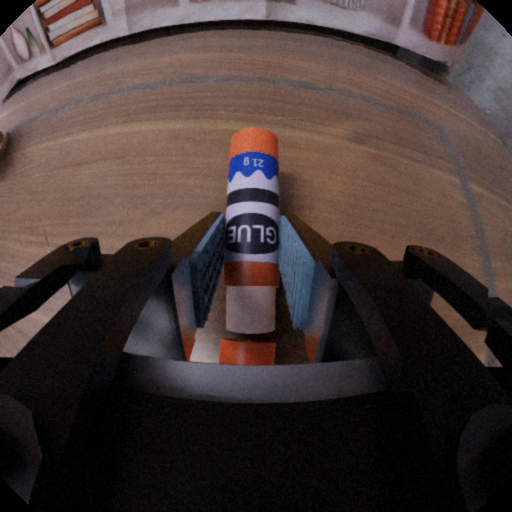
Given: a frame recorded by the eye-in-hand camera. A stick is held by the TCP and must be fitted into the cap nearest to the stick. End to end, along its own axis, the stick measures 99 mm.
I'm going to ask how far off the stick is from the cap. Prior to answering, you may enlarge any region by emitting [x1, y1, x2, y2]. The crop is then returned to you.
[150, 150, 390, 390]
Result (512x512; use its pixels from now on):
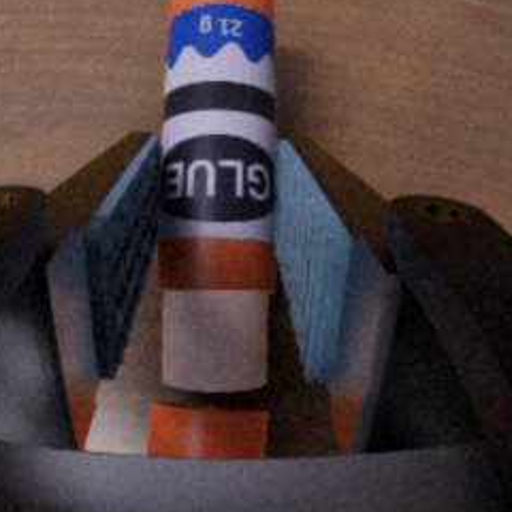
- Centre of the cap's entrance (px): (209, 408)
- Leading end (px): (214, 381)
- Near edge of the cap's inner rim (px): (209, 410)
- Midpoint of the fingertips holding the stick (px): (218, 185)
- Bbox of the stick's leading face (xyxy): [162, 373, 265, 391]
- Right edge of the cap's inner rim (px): (262, 412)
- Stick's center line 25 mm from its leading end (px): (216, 268)
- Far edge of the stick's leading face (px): (214, 373)
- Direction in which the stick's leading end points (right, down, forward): [-0.02, 0.99, -0.13]
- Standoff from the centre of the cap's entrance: 6.0 mm
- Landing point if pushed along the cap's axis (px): (211, 408)
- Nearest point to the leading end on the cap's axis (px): (212, 381)
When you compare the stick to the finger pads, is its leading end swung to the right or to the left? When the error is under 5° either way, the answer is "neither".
neither
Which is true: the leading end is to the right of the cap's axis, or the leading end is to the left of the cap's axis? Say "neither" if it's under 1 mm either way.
neither
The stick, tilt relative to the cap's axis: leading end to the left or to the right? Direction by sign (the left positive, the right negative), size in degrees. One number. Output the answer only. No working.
-4
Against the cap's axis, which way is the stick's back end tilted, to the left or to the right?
Left
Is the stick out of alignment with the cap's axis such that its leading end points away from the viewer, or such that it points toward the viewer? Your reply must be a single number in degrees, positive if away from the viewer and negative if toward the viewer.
11
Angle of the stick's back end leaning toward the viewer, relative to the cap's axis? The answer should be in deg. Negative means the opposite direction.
11
